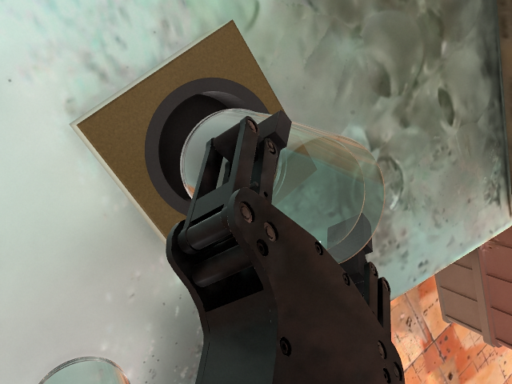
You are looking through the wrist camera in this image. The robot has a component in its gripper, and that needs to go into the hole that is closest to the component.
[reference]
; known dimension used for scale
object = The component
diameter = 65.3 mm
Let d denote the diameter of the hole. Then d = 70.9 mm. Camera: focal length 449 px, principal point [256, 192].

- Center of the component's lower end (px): [232, 163]
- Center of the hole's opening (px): [216, 150]
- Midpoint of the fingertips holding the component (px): [311, 183]
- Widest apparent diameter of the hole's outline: 117 px
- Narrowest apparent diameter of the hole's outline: 108 px
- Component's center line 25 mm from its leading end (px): [248, 169]
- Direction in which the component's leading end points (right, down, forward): [-0.38, -0.20, 0.90]
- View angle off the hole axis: 22 degrees
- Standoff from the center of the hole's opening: 10.6 mm
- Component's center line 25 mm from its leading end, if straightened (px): [251, 167]
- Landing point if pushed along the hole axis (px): [225, 162]
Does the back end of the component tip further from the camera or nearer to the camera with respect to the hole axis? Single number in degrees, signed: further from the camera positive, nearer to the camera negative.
-4
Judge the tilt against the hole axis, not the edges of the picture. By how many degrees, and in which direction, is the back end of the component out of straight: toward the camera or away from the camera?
4°, toward the camera
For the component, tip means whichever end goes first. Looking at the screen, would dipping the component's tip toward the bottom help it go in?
Yes
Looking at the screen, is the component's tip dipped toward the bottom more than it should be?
No
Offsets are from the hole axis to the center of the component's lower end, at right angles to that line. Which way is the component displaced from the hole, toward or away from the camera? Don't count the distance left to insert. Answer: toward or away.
away
